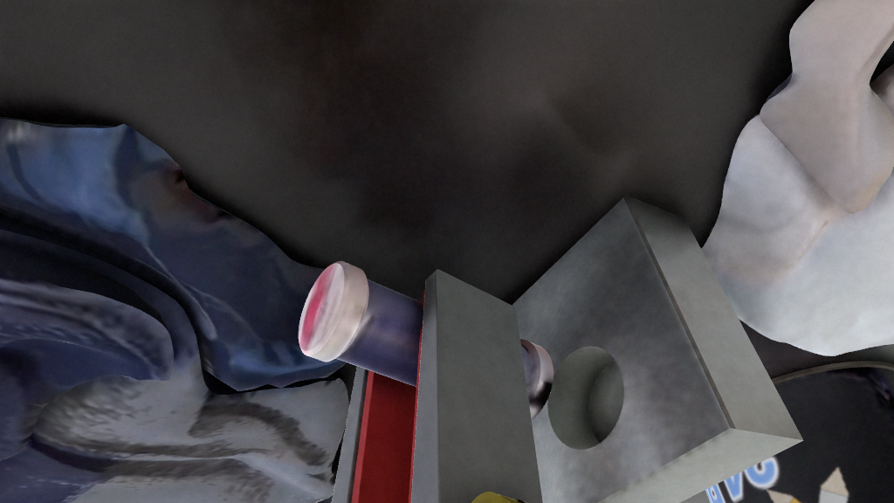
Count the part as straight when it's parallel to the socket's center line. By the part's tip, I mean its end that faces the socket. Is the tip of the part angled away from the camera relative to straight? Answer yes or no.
yes
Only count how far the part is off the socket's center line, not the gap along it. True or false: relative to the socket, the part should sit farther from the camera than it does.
False
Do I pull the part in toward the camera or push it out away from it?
Pull it in toward the camera, 8.4 mm.
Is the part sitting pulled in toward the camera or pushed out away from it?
Pushed out away from the camera, 8.4 mm.
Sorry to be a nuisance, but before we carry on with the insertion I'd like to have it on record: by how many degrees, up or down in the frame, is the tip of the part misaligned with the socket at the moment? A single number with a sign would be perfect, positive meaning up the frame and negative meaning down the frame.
-5°
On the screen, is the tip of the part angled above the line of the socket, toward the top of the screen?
No
